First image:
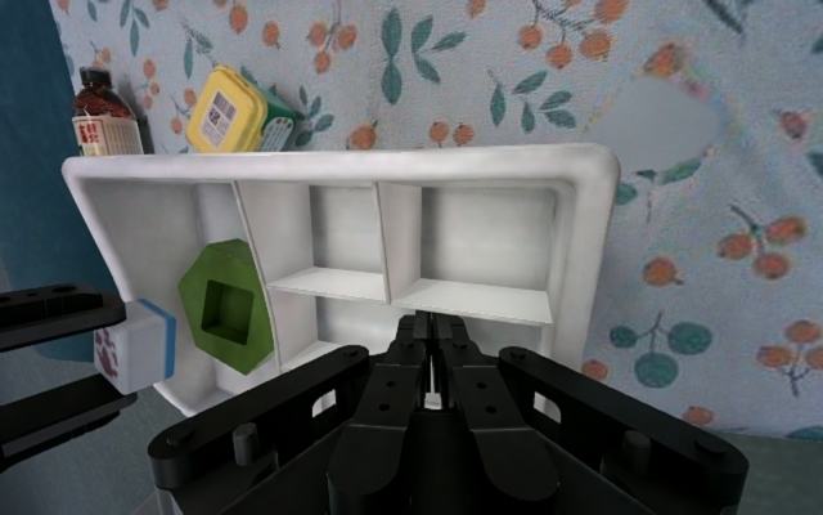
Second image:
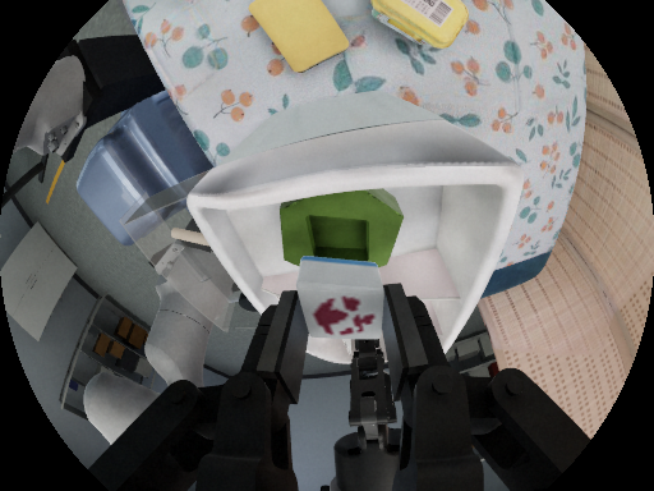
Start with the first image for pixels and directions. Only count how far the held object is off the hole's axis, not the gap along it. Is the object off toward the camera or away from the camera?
away from the camera
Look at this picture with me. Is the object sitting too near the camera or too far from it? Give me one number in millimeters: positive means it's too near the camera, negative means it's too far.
-2.8 mm
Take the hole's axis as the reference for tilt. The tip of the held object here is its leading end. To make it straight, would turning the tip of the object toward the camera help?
No
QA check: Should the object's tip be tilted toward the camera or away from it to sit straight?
The tip should be tilted 10° away from the camera.
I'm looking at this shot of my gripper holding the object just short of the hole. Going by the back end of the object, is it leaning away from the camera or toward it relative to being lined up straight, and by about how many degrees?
Away from the camera, 10°
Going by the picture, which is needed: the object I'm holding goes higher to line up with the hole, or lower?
lower
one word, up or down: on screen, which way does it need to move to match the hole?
down
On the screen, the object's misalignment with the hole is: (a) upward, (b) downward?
(a) upward
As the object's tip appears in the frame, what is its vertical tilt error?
Tip tilted down
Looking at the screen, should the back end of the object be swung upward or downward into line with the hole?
downward
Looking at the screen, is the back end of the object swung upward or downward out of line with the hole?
upward
